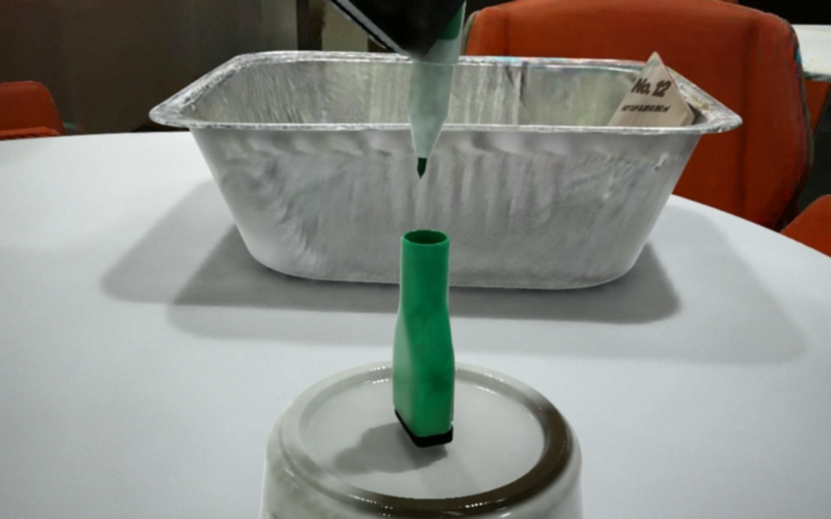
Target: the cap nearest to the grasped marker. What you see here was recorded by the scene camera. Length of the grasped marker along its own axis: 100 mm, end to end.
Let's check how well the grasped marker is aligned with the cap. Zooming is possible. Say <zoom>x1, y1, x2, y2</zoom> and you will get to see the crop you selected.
<zoom>320, 60, 550, 290</zoom>
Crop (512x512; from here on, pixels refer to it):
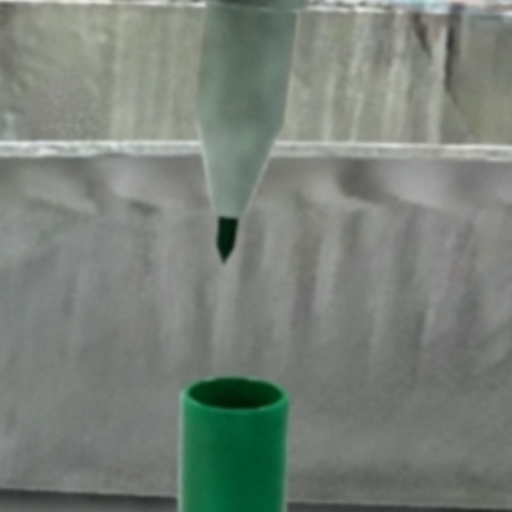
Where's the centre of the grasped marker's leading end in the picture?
(223, 266)
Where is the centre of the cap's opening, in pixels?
(235, 393)
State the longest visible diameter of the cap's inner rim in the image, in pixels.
95 px
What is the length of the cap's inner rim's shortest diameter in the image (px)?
31 px
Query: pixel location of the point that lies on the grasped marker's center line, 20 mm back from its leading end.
(246, 55)
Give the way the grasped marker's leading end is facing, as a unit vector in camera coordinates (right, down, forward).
[-0.11, 0.94, 0.31]
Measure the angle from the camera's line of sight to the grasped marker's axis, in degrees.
77 degrees
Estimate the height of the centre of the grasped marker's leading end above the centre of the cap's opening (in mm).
13.3 mm
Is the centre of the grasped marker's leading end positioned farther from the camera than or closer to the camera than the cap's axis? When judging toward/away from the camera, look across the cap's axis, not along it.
Closer
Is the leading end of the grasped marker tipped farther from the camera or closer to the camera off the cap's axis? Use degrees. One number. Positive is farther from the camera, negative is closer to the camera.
-3
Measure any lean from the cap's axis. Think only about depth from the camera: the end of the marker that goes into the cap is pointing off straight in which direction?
Toward the camera
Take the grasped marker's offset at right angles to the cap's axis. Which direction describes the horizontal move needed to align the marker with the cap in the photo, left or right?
Right
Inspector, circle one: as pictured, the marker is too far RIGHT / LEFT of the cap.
Left
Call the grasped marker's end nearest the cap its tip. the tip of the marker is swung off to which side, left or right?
left
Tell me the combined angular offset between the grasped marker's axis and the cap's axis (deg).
5 degrees
